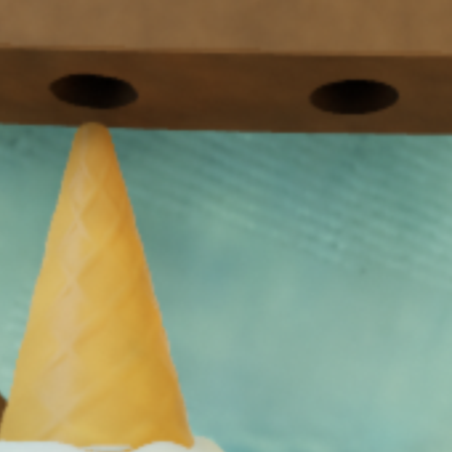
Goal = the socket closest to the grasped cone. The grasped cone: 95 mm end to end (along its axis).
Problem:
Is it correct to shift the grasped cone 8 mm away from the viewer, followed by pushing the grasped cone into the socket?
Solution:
No. That move goes the wrong way. Tilt the grasped cone's back end 6 deg to the left and 3 deg away from the viewer, pivoting on its leading end. Move the grasped cone 8 mm toward the viewer. Then push it straight in.
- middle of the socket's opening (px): (93, 92)
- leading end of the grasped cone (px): (92, 124)
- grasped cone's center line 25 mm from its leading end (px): (94, 271)
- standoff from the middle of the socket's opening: 3 mm
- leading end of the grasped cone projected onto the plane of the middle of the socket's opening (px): (93, 109)
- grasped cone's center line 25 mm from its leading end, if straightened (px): (77, 272)
